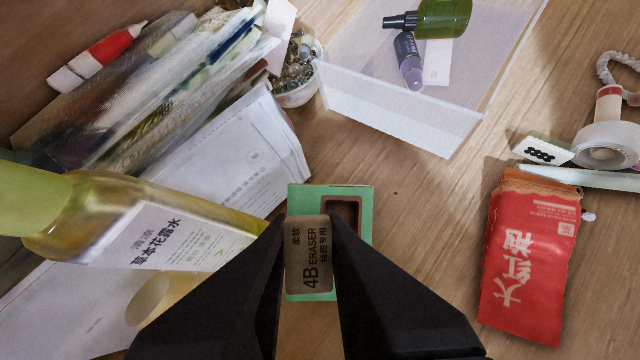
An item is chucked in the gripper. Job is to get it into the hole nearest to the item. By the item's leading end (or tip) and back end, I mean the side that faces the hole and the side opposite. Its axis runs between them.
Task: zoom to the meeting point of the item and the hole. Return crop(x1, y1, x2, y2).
crop(220, 140, 390, 310)
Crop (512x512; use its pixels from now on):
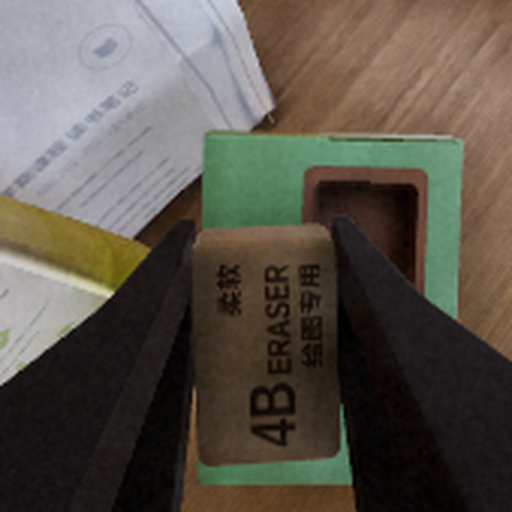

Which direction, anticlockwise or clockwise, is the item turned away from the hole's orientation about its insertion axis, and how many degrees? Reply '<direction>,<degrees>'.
anticlockwise,3

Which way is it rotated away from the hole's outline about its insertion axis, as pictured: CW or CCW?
CCW

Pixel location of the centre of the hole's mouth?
(363, 263)

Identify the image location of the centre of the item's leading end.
(266, 325)

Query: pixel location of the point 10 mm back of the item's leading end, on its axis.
(266, 346)

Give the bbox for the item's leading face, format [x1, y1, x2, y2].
[196, 221, 333, 428]

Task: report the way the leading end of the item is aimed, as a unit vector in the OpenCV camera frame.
[-0.06, -0.05, 1.00]

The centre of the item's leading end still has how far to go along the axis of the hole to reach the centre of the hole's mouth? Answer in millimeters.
33.7 mm

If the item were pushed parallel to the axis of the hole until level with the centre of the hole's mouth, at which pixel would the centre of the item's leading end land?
(267, 274)
